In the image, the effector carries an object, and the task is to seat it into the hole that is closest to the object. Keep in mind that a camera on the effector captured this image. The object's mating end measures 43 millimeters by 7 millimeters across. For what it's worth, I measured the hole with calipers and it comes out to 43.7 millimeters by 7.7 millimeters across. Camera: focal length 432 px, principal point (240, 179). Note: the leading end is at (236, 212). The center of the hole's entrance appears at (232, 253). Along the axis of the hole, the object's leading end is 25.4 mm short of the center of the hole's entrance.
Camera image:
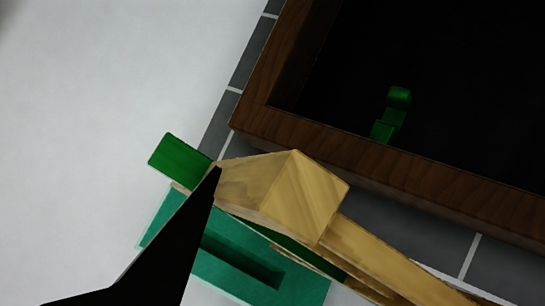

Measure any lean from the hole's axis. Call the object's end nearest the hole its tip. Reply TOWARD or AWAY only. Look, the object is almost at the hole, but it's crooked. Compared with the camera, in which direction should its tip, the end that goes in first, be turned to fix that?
TOWARD
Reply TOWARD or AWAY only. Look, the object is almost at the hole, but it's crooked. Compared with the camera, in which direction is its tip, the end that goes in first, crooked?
AWAY
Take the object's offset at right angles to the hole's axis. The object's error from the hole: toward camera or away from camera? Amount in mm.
Toward camera, 4.7 mm.
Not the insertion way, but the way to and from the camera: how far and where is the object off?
4.7 mm too close to the camera
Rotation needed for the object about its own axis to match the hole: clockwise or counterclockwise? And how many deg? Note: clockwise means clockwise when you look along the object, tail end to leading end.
1.5 degrees counterclockwise
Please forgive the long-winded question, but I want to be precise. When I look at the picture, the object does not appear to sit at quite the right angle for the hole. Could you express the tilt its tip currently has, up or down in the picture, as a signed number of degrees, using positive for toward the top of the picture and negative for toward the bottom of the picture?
+10.8°
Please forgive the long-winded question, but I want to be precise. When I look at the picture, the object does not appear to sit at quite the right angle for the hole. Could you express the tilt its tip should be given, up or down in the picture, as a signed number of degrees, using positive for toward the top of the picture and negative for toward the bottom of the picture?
-10.8°
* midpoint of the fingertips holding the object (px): (321, 233)
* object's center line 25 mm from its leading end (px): (260, 221)
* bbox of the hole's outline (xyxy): [174, 214, 286, 290]
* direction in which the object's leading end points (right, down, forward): [-0.25, -0.01, 0.97]
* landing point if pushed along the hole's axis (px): (212, 221)
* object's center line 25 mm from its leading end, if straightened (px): (269, 199)
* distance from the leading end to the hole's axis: 13.7 mm
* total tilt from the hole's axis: 13.8 degrees
